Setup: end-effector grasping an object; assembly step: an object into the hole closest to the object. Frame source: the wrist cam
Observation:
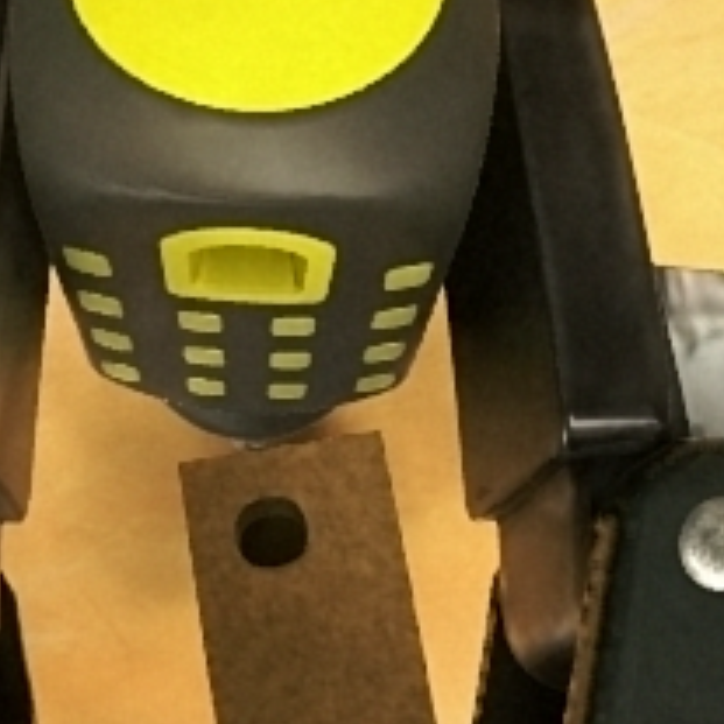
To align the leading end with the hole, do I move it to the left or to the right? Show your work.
Leading end at (248, 441), hole at (271, 532)
Gap along the axis ≈ 26.7 mm
Pushed straight in, it lands at (257, 492)
Its miss has a component of 14.1 px to the left
Scale that way ≈ 6.26 px/mm
Offset = 14.1 / 6.26 = 2.3 mm
Answer: right

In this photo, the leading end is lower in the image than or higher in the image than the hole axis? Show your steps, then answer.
Leading end at (248, 441), hole at (271, 532)
Gap along the axis ≈ 26.7 mm
Pushed straight in, it lands at (257, 492)
Its miss has a component of 40.5 px toward the top of the picture
Scale that way ≈ 6.06 px/mm
Offset = 40.5 / 6.06 = 6.7 mm
Answer: higher

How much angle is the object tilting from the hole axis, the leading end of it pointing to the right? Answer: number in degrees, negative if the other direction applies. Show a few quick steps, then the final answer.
Leading end at (248, 441)
50 mm back along its center line: (254, 292)
If it were straight, that would be at (221, 278)
The difference has a component of 32.4 px to the right
At about 10.61 px/mm, that's 32.4 / 10.61 = 3.1 mm
Its rear end leans asin(3.1 / 50) = 4° that way, so its leading end points to the left
Answer: -4

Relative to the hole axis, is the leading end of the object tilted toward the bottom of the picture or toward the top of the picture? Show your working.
Leading end at (248, 441)
50 mm back along its center line: (254, 292)
If it were straight, that would be at (221, 278)
The difference has a component of 14.4 px toward the bottom of the picture
At about 9.53 px/mm, that's 14.4 / 9.53 = 1.5 mm
Its rear end leans asin(1.5 / 50) = 2° that way, so its leading end points toward the top of the picture
Answer: up
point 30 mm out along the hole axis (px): (265, 481)
